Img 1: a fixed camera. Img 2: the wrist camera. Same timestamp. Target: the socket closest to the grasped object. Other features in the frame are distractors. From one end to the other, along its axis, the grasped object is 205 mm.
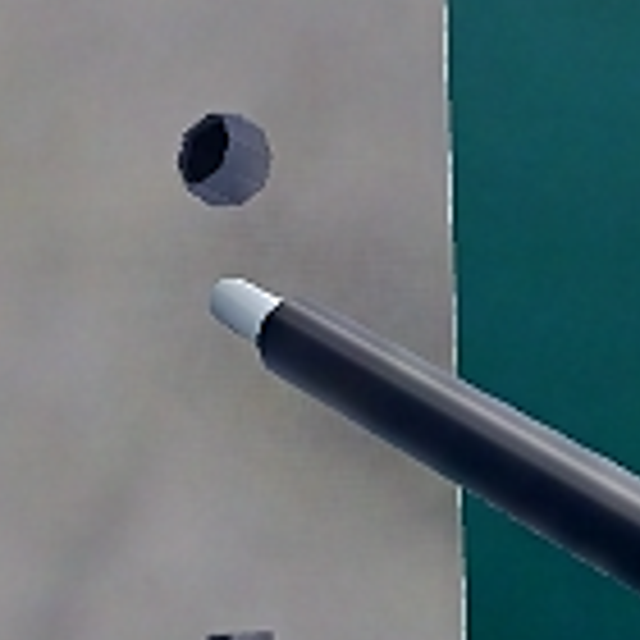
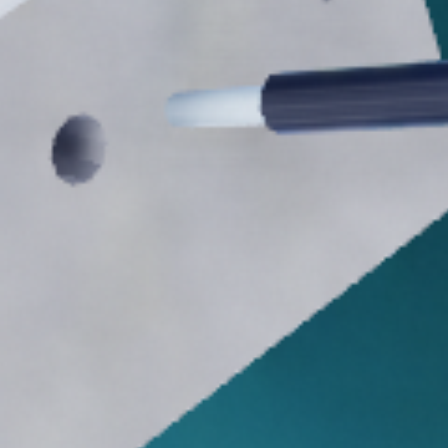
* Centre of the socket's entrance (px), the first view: (225, 159)
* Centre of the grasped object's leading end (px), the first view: (230, 300)
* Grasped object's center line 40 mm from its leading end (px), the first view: (535, 478)
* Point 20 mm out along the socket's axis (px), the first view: (296, 193)
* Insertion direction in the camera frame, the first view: [-0.10, 0.01, 1.00]
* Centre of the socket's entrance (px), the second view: (79, 149)
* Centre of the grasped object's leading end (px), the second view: (177, 110)
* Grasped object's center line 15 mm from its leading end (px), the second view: (336, 99)
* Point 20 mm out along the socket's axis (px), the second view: (288, 195)
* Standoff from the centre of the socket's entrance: 3 mm
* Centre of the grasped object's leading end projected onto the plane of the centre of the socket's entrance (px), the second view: (151, 104)
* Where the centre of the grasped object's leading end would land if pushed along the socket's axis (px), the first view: (221, 295)
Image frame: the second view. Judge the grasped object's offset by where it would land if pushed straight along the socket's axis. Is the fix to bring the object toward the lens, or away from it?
Toward the lens, 6 mm.
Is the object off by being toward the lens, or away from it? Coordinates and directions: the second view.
Away from the lens, 6 mm.
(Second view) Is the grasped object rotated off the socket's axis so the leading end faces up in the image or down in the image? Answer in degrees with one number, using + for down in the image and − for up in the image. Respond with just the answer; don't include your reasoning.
10
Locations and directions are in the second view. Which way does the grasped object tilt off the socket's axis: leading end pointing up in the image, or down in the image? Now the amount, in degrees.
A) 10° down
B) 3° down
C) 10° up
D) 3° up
A
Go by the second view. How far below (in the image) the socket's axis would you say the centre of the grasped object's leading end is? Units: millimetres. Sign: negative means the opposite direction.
-4
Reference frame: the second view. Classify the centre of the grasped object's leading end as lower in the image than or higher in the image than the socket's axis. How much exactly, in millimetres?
Higher, 4 mm
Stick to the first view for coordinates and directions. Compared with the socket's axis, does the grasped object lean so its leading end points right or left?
Left
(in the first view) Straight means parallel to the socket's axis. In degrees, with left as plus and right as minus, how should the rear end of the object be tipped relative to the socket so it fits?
+9°
